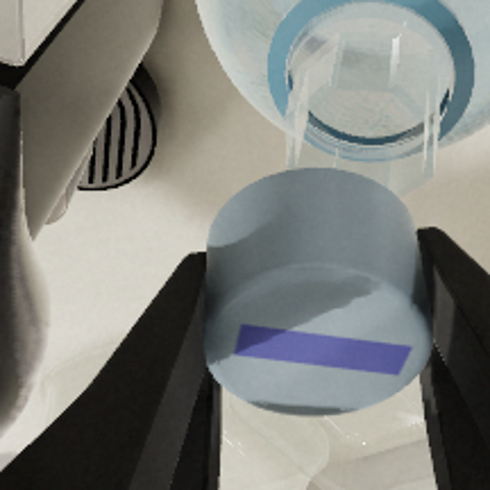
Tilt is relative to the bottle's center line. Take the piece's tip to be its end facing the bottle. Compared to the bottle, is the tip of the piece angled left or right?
Left.

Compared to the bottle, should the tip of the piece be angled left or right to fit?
Right.

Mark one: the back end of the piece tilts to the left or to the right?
right

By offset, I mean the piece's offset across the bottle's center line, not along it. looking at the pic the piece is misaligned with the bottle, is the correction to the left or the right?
to the right

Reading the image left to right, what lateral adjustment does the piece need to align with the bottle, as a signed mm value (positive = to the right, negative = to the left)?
+4.2 mm

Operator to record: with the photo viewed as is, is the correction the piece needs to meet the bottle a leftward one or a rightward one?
Rightward

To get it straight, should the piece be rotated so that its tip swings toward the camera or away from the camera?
Toward the camera

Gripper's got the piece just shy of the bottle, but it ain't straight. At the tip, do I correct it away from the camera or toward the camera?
Toward

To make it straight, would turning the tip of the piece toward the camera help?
Yes

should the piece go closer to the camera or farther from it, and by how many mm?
closer to the camera, 8.8 mm

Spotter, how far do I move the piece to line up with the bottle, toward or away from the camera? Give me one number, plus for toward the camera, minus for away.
+8.8 mm

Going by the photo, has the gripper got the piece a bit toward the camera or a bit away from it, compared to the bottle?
A bit away from the camera, 8.8 mm.
